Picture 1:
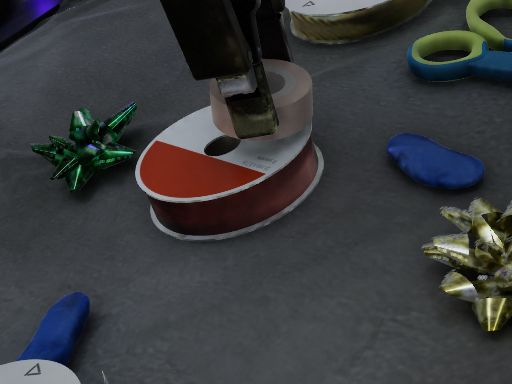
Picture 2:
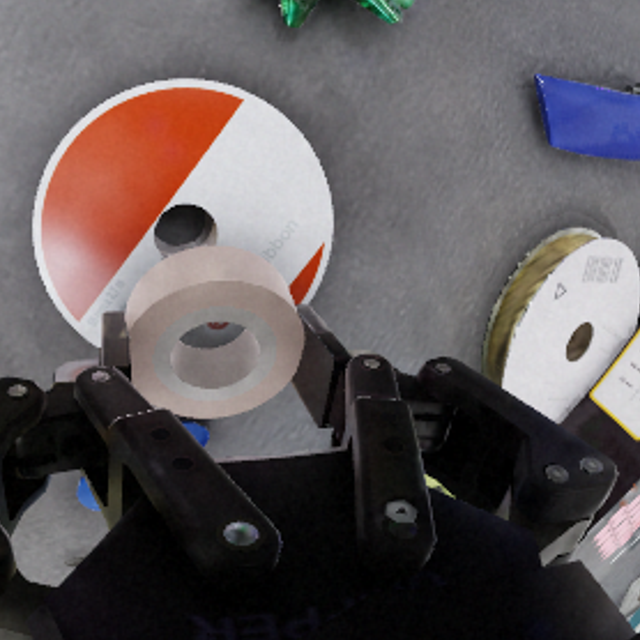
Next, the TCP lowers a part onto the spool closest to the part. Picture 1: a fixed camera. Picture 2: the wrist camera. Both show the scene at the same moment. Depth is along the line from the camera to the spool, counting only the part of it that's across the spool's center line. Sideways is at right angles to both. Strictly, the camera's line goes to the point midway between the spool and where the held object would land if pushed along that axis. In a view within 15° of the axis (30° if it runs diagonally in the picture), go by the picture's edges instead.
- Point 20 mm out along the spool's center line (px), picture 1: [210, 113]
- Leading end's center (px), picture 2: [209, 317]
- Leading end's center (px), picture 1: [262, 114]

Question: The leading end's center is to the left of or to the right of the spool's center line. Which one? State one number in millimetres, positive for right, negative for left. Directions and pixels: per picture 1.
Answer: 25.5
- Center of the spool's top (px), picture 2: [186, 235]
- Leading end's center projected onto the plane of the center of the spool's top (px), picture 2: [205, 306]
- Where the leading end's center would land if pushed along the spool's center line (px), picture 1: [267, 129]
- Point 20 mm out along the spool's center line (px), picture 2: [192, 252]
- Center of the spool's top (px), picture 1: [222, 144]
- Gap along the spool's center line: 9.4 mm

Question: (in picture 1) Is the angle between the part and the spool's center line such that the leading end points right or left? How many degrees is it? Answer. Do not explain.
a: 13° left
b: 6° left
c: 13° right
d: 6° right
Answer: a

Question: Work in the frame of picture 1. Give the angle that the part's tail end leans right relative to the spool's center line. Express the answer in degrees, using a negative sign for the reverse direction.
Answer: 13

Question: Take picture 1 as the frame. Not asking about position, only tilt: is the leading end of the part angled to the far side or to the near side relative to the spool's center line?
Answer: Far side
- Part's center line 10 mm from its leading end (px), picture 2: [212, 337]

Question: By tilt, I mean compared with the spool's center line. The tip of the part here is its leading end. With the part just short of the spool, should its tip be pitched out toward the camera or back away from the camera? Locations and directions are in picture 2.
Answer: Back away from the camera

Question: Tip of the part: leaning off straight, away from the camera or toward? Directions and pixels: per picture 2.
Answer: Toward
